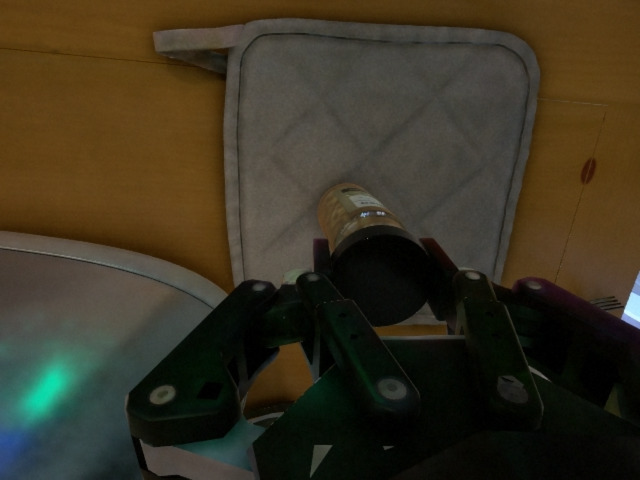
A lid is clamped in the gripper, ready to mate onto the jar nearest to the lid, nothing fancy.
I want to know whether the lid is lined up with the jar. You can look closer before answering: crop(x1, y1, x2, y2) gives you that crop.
crop(270, 150, 430, 310)
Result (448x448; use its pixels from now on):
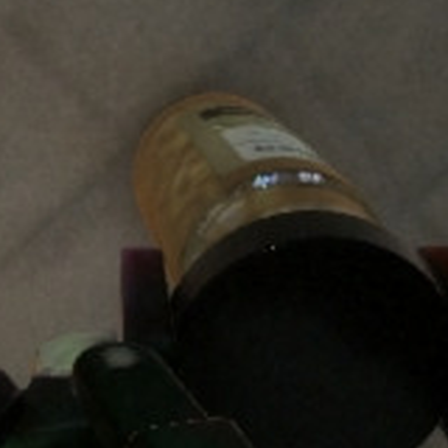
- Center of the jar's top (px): (305,301)
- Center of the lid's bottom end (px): (301,340)
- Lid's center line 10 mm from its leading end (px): (312,372)
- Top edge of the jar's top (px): (311,201)
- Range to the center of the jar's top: 17.9 cm
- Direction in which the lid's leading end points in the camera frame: [-0.02, -0.39, 0.92]
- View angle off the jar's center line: 28°
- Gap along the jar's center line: 17 mm
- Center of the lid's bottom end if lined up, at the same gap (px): (336,344)
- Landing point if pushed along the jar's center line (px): (272,297)
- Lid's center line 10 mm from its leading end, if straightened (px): (320,369)
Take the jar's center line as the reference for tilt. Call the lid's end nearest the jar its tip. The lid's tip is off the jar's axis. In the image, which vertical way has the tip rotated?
Up
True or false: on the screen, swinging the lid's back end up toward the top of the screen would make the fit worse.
False
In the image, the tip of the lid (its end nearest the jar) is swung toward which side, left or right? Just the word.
right
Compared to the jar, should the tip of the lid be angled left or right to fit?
Left.
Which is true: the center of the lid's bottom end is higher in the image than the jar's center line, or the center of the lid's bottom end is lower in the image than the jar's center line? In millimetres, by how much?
1 mm higher
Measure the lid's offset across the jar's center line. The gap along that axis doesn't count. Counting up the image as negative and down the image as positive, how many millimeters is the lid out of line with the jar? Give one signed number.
-1 mm
